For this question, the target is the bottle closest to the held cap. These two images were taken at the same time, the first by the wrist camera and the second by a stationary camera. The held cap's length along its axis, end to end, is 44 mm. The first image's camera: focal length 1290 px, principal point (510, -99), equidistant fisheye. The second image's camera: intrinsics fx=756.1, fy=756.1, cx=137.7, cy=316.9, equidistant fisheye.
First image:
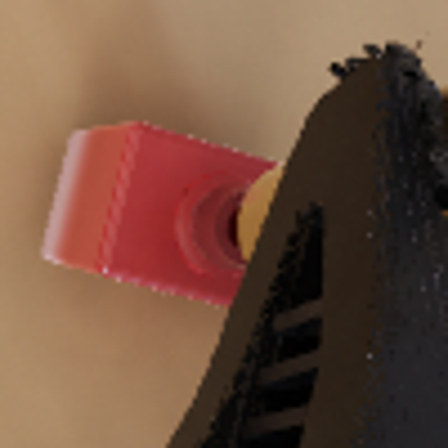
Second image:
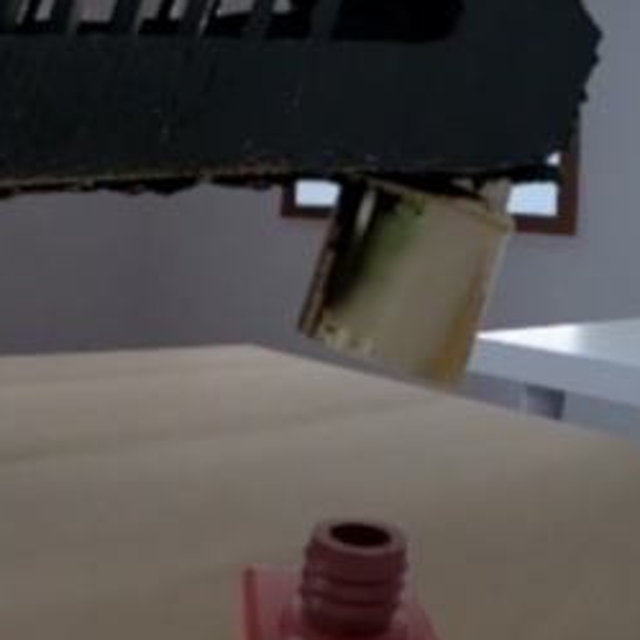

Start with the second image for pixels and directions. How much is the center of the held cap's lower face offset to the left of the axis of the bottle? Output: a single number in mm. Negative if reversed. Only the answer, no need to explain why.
0.4
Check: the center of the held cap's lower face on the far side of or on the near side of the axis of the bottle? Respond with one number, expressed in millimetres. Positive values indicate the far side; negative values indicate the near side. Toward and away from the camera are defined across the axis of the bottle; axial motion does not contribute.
0.1
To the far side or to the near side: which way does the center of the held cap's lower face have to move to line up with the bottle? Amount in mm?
0.1 mm to the near side
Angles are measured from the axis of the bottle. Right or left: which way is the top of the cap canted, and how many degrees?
Right, 13 degrees
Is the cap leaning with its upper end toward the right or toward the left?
Its upper end is leaning toward the right.
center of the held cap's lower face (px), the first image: (306, 235)
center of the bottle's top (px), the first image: (251, 228)
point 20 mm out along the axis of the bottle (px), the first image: (312, 233)
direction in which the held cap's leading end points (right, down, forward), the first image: [-0.57, 0.40, 0.72]
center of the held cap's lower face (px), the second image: (378, 354)
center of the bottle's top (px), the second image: (359, 534)
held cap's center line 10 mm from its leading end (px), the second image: (410, 256)
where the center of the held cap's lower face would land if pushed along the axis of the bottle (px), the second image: (356, 533)
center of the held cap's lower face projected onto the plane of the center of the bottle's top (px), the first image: (249, 230)
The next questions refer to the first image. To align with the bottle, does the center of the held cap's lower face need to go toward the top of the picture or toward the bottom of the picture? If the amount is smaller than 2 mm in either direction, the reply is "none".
none
